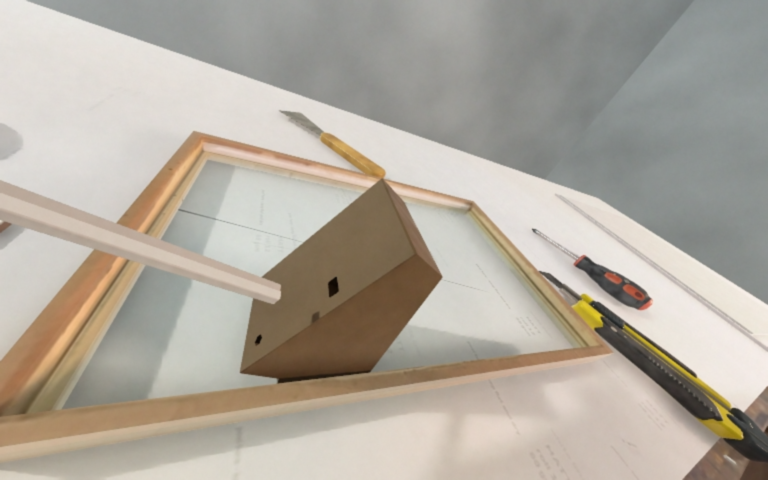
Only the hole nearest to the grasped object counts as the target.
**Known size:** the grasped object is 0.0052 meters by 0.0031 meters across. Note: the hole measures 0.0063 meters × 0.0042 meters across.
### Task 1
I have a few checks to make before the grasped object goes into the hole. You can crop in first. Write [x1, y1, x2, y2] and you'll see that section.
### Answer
[230, 230, 380, 380]
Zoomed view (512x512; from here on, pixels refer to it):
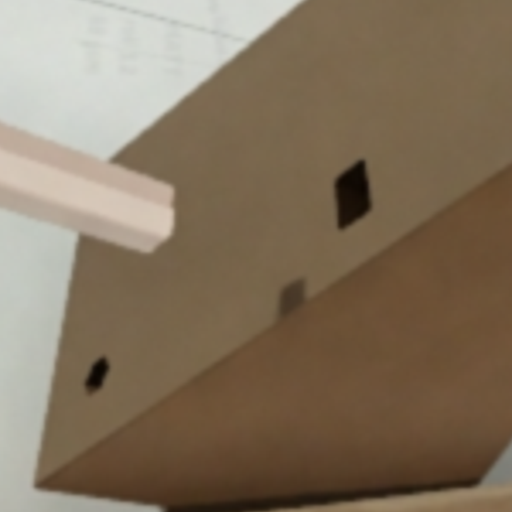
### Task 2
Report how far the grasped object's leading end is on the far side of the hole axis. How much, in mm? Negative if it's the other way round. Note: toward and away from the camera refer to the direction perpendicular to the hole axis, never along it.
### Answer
2.1
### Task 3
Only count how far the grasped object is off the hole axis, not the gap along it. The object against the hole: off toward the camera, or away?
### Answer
away
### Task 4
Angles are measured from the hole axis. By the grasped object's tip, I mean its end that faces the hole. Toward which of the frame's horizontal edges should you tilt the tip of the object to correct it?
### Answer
Toward the bottom edge
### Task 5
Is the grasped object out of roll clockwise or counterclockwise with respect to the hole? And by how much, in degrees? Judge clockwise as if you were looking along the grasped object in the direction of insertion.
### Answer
Clockwise, 3 degrees
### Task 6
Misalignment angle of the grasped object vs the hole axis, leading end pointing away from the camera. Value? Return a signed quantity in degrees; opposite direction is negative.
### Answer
-2
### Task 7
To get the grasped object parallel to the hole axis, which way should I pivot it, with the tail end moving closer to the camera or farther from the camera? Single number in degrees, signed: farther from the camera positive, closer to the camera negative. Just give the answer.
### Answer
-2
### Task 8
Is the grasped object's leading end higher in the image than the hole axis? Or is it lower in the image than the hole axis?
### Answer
Lower
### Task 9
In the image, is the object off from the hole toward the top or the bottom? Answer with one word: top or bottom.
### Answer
bottom
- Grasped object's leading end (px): (162, 219)
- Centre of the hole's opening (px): (352, 194)
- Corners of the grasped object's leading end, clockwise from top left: (154, 202), (176, 183), (171, 238), (147, 256)
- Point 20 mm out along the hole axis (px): (168, 100)
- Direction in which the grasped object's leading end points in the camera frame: [0.63, 0.45, 0.64]
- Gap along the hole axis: 14.4 mm
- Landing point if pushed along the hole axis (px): (298, 273)
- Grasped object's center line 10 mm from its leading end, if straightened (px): (44, 172)
